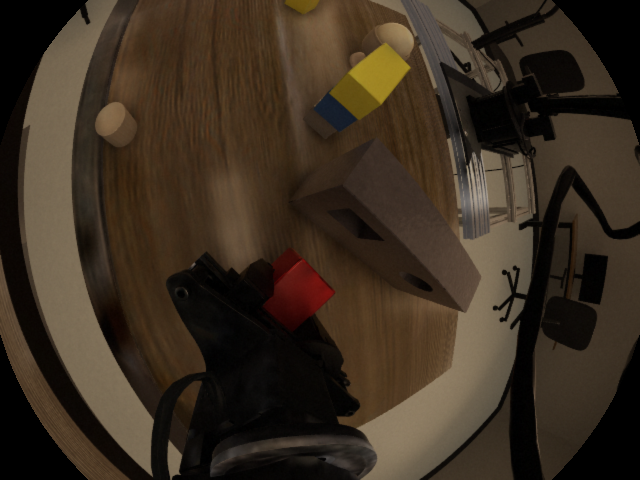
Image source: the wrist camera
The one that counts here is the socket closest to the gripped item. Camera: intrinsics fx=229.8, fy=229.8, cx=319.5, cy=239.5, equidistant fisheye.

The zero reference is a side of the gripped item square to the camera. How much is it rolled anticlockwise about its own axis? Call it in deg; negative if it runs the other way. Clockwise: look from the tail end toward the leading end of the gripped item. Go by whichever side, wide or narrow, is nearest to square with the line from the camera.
-24
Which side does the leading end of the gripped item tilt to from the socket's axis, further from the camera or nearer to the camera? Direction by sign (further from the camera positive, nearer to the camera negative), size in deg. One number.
-2
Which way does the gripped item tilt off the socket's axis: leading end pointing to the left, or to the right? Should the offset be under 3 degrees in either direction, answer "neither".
Right
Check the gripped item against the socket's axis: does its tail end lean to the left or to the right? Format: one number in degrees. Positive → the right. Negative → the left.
-13
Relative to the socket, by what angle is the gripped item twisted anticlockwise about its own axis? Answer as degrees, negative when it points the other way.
-1
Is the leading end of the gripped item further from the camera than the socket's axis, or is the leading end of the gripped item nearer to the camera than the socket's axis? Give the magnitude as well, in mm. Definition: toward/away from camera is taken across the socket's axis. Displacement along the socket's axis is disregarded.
Nearer, 0.3 mm
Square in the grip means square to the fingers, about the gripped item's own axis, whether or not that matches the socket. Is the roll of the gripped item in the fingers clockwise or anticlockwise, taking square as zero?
Clockwise
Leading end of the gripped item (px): (312, 268)
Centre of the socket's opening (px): (354, 225)
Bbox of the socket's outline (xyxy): [325, 208, 385, 241]
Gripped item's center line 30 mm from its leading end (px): (277, 301)
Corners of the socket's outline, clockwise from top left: (325, 210), (349, 208), (385, 241), (357, 238)
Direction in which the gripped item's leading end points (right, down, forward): [0.72, -0.68, 0.13]
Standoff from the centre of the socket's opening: 37.3 mm
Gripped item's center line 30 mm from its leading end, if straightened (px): (285, 308)
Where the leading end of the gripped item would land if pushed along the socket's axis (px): (344, 219)
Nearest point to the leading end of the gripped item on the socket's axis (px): (322, 274)
